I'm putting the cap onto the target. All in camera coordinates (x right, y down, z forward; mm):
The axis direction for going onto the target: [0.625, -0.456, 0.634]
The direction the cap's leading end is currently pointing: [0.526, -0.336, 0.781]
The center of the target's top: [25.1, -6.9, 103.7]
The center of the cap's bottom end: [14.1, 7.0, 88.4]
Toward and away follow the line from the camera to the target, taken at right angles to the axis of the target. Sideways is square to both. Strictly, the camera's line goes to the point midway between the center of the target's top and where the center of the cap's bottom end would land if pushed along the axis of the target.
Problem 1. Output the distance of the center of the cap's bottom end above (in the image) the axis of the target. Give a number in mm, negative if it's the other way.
-4.8

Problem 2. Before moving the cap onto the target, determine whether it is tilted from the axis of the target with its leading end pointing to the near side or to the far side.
far side

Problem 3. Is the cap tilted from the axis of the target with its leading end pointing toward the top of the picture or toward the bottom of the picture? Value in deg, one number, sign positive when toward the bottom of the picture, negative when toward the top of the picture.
0
